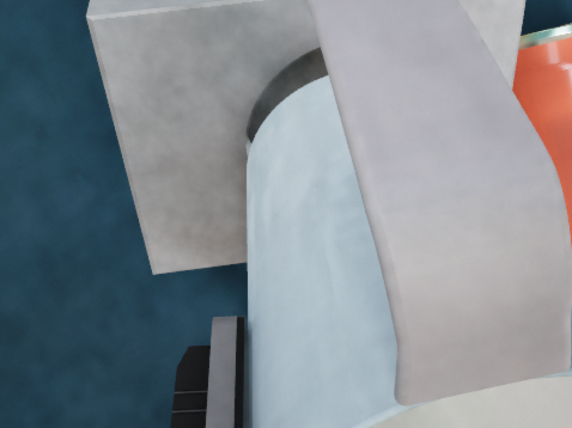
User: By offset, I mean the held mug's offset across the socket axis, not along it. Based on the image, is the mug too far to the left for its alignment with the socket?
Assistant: Yes

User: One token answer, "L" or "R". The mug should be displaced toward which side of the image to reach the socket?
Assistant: R

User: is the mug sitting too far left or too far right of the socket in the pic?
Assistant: too far left

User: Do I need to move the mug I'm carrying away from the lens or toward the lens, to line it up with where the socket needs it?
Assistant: I need to move it toward the lens.

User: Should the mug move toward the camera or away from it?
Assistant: toward
